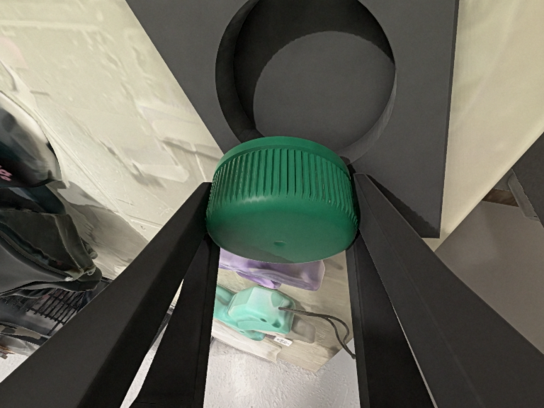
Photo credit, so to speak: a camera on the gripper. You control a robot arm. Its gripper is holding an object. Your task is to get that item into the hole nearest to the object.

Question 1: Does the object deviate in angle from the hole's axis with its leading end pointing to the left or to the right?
left
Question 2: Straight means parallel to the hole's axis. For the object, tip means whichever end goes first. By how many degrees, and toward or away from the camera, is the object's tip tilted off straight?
3 degrees, toward the camera.
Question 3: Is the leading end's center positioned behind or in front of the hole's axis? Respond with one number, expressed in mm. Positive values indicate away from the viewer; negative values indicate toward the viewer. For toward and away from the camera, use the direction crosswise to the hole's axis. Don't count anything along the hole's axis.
+23.2
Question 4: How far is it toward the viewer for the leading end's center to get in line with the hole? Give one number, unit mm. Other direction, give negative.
+23.2
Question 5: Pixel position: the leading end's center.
x=280, y=188
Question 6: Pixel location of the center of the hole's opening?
x=295, y=105
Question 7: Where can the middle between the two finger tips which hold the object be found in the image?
x=280, y=189
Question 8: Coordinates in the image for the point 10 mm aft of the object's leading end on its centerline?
x=279, y=215
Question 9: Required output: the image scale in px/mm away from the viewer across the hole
3.7
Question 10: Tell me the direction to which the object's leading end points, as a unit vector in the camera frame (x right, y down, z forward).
[0.06, -0.84, 0.54]
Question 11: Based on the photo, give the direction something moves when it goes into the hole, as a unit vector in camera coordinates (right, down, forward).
[0.33, -0.72, 0.61]
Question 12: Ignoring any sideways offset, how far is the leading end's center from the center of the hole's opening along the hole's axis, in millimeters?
7.5 mm
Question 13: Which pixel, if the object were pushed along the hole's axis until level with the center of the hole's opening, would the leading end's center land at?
x=287, y=174
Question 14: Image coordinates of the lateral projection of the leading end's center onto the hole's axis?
x=287, y=119
